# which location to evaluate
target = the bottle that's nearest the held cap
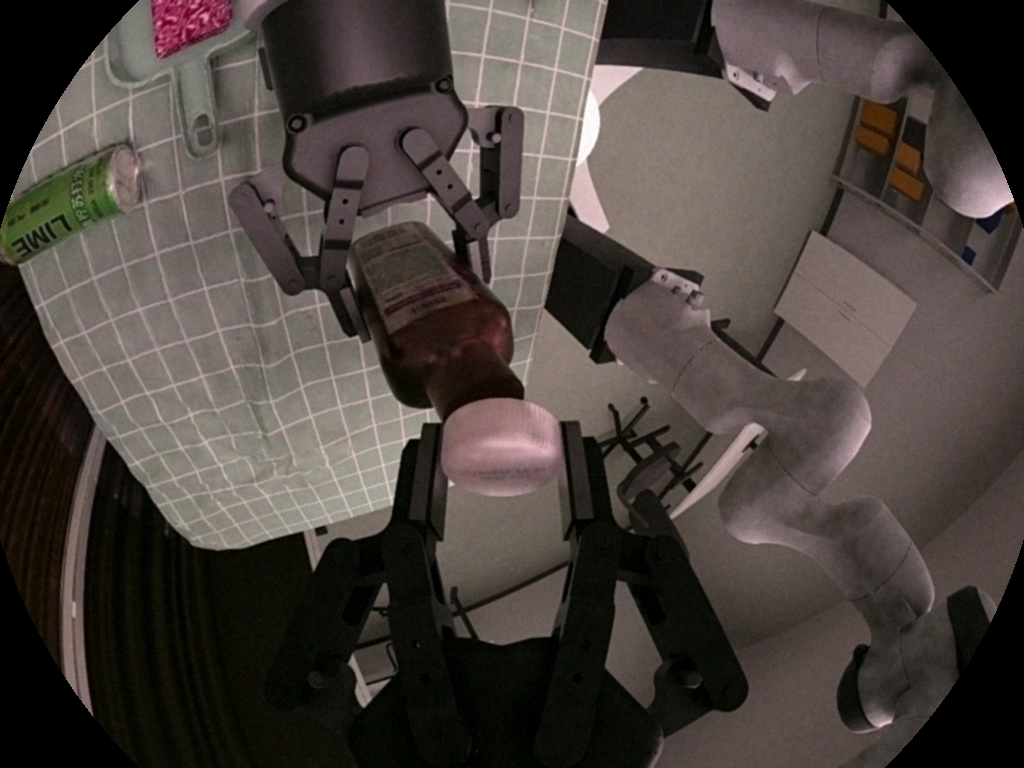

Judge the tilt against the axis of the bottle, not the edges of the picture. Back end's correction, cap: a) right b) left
a

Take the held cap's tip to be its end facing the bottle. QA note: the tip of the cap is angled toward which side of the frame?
Right

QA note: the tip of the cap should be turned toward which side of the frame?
Left
